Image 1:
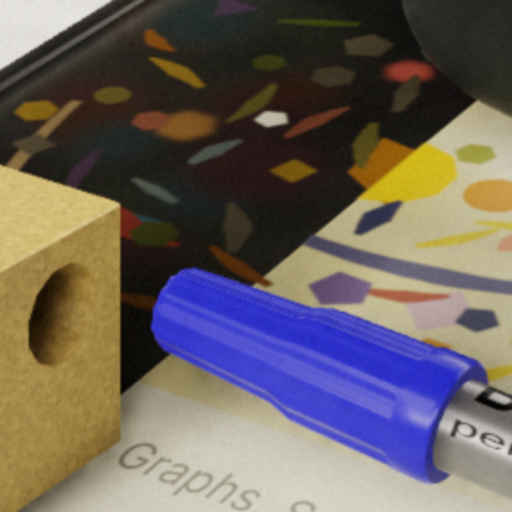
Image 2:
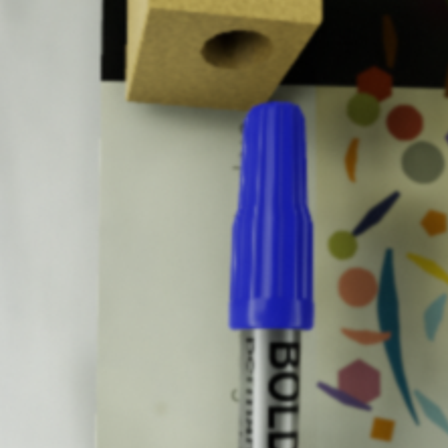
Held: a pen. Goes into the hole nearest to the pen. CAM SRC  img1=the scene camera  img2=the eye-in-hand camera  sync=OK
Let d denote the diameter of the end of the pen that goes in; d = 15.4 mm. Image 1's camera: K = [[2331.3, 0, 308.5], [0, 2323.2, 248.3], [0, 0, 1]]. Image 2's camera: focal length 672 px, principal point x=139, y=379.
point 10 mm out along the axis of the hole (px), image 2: x=236, y=92
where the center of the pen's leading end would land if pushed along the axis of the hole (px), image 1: x=94, y=279
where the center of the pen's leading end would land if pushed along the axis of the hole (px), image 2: x=274, y=47
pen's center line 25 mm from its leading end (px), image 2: x=272, y=221
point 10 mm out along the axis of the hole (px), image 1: x=114, y=333
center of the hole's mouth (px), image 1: x=62, y=314
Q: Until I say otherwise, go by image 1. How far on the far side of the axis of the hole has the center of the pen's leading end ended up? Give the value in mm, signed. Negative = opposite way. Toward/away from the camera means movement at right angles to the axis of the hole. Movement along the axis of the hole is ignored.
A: 5.3
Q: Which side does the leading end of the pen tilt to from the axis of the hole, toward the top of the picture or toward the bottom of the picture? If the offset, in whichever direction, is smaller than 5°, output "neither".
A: neither
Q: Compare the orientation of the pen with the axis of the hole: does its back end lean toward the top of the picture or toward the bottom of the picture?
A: down
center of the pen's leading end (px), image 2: x=274, y=111
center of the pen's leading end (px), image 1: x=173, y=305
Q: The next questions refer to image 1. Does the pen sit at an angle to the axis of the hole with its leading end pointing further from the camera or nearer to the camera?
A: nearer
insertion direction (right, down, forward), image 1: [-0.84, -0.26, 0.47]
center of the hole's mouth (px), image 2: x=236, y=50
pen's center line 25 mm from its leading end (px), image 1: x=310, y=363
